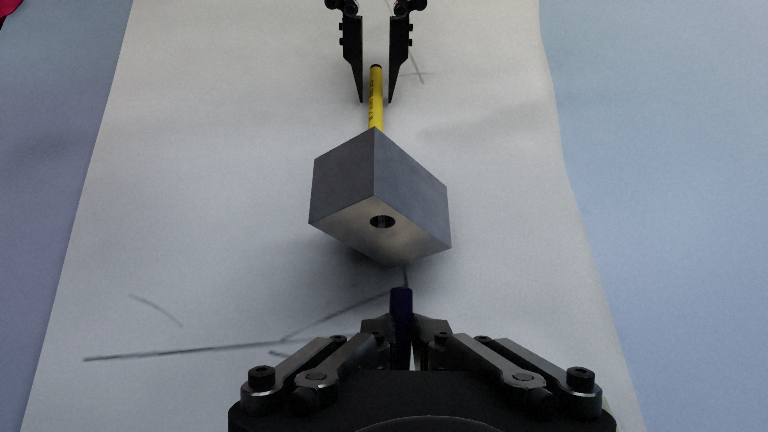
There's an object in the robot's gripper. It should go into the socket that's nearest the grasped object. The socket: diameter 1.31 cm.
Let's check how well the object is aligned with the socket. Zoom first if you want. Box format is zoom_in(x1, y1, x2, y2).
zoom_in(240, 170, 500, 430)
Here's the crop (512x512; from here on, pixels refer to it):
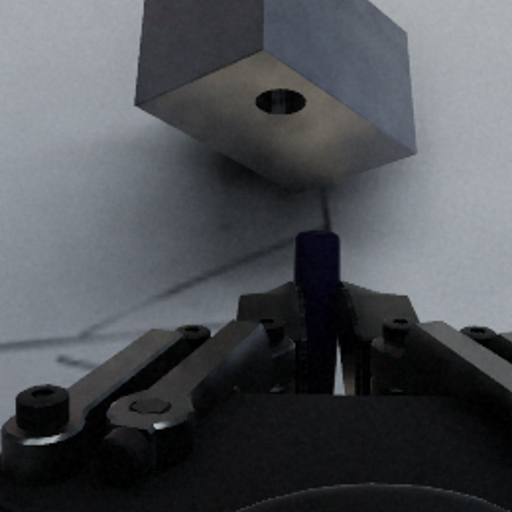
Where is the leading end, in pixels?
(317, 235)
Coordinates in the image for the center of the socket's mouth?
(280, 102)
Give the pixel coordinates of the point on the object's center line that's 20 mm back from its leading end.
(316, 319)
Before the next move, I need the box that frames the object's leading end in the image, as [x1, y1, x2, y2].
[294, 230, 340, 240]
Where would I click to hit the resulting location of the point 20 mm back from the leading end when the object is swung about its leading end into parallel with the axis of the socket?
(319, 316)
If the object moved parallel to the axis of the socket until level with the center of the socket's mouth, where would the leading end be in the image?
(314, 113)
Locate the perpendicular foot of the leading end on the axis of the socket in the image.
(280, 226)
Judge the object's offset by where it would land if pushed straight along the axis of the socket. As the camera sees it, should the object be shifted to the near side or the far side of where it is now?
the near side
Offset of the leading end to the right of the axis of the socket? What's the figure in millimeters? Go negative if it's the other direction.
+9
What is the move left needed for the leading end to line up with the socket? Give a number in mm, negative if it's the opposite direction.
+9
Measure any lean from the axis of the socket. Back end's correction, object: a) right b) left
a
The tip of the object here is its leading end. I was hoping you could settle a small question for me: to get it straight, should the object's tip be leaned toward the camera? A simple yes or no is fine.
No
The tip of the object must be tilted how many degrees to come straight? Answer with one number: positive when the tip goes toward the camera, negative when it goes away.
-10°
